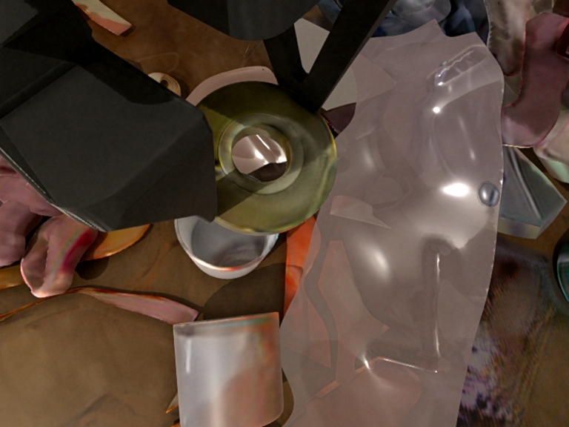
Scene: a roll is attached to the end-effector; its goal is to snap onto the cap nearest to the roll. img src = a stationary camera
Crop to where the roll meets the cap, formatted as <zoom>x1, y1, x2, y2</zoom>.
<zoom>90, 20, 400, 330</zoom>
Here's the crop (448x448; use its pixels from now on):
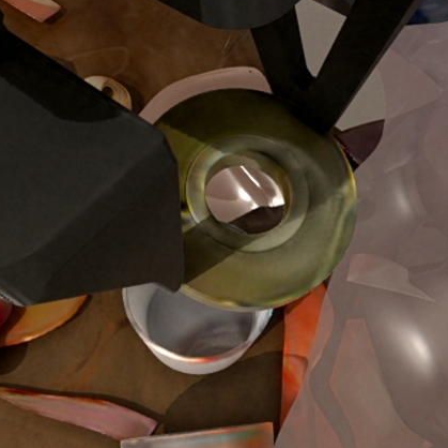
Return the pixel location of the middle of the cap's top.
(201, 285)
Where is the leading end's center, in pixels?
(243, 205)
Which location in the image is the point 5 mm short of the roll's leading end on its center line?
(246, 198)
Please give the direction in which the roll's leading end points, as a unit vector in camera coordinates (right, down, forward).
[-0.22, 0.20, 0.95]
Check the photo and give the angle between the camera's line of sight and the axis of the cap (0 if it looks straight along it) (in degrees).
18.4°
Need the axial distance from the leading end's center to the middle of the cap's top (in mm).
17.7 mm
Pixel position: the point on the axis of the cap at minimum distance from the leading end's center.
(201, 263)
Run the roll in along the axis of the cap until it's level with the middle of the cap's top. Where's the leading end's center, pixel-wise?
(238, 232)
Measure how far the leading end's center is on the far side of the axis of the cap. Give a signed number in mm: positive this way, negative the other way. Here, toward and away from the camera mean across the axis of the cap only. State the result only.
18.2
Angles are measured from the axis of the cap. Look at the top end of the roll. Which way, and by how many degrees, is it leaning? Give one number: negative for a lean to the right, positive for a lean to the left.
-3.8°
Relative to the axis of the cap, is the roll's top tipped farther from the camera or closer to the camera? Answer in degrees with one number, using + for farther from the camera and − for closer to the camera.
-6.8
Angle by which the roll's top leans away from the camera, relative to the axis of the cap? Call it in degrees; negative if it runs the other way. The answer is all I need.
-6.8
